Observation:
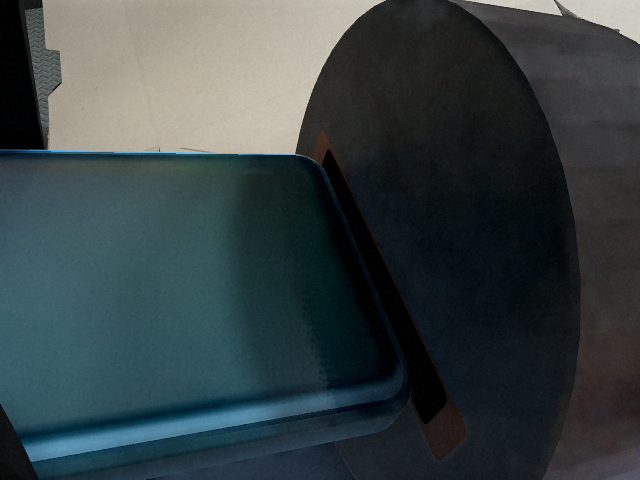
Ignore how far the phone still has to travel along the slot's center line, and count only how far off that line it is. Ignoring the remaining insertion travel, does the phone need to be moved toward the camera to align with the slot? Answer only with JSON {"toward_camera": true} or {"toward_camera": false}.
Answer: {"toward_camera": true}
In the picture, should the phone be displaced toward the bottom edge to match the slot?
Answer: No
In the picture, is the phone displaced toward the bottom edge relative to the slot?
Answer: Yes
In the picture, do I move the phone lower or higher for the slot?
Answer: Move it higher in the picture.
